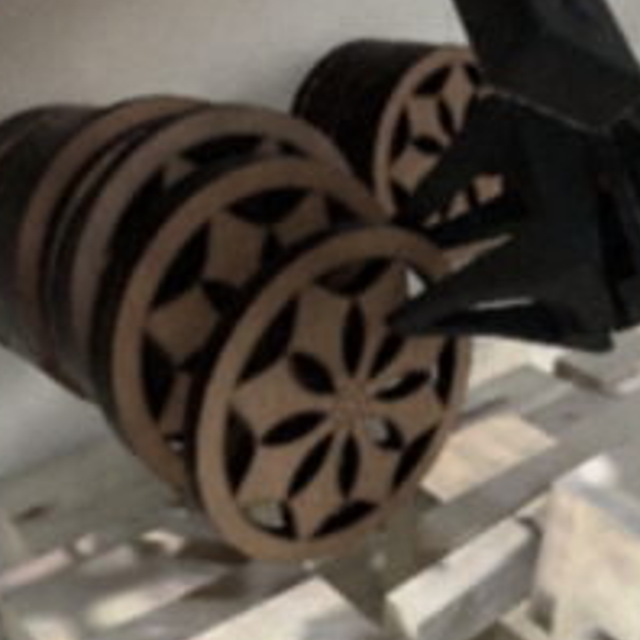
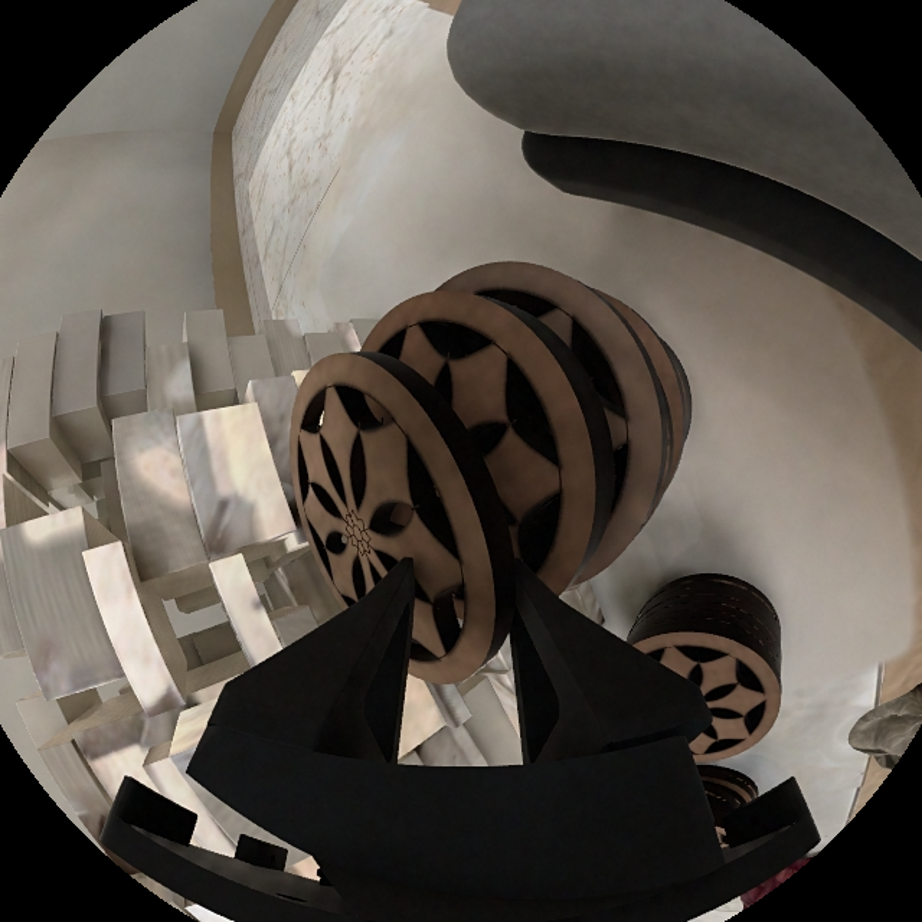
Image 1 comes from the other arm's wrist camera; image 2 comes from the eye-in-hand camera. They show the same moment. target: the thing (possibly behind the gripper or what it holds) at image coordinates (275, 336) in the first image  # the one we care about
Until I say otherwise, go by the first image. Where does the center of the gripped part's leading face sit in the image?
[334, 395]
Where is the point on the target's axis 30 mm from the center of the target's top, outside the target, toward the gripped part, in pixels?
[326, 364]
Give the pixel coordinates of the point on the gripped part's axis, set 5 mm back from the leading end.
[342, 401]
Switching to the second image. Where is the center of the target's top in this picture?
[430, 469]
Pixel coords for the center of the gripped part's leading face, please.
[377, 525]
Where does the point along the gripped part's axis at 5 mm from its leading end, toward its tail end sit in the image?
[367, 529]
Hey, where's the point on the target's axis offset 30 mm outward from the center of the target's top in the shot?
[365, 488]
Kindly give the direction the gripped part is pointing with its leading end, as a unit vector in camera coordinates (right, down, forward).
[0.69, -0.23, 0.69]
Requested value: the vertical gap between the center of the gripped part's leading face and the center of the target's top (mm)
19.3
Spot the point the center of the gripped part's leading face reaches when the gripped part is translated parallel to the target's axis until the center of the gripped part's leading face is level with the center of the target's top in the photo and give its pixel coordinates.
[414, 511]
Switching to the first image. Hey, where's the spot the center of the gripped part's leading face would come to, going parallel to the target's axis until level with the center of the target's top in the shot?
[303, 377]
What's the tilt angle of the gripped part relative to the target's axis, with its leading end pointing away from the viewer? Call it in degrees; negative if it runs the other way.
-2
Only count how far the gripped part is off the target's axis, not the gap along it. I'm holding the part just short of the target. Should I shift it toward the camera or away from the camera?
I should shift it toward the camera.
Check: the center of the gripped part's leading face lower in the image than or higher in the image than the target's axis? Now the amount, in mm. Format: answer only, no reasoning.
8.6 mm lower
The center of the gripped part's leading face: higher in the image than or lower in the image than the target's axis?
lower
